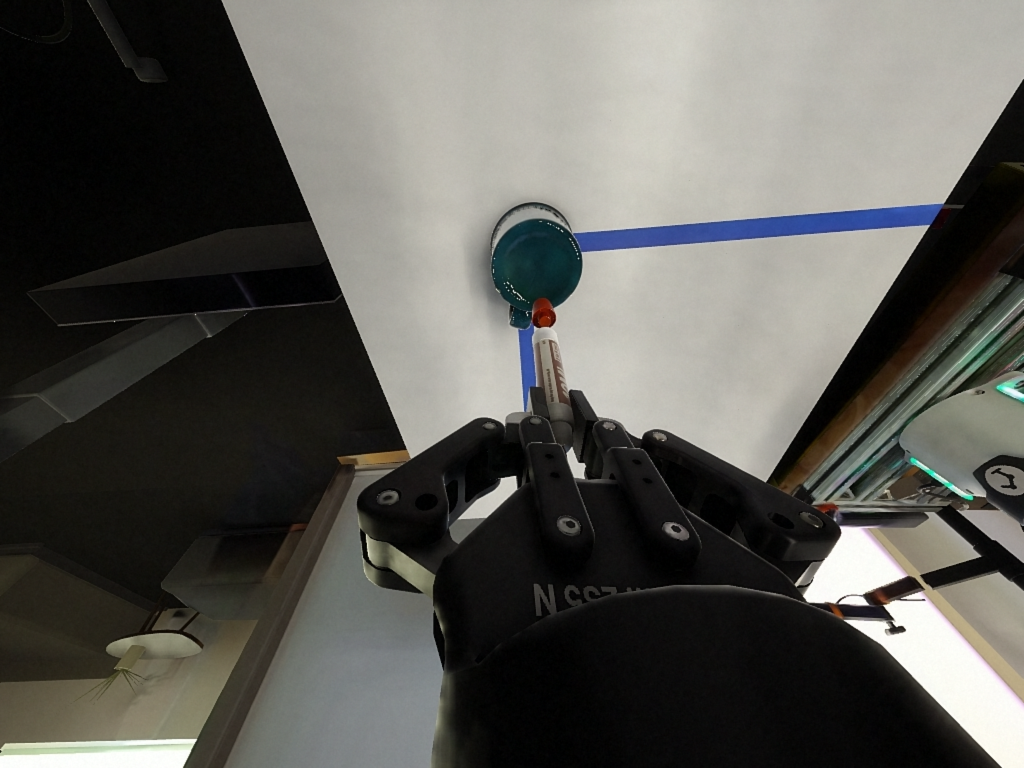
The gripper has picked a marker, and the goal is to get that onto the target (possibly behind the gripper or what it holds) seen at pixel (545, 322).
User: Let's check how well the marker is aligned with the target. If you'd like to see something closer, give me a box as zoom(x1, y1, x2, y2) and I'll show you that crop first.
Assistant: zoom(500, 280, 600, 380)
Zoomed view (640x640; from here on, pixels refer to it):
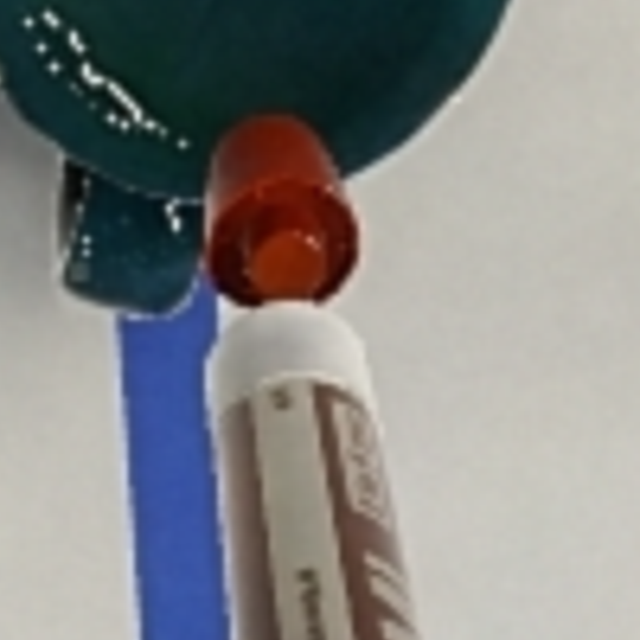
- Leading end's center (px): (285, 371)
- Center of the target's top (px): (288, 269)
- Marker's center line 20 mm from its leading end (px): (299, 465)
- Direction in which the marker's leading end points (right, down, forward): [0.01, -0.60, 0.80]
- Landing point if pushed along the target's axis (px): (272, 303)
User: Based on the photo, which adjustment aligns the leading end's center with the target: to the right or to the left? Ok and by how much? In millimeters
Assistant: 2.5 mm right
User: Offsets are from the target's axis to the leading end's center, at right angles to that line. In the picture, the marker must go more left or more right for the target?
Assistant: More right
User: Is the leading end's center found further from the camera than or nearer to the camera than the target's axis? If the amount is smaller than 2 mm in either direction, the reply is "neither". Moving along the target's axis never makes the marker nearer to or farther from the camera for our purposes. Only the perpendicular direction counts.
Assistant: Further
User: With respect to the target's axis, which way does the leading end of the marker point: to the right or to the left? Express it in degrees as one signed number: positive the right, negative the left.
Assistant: +1
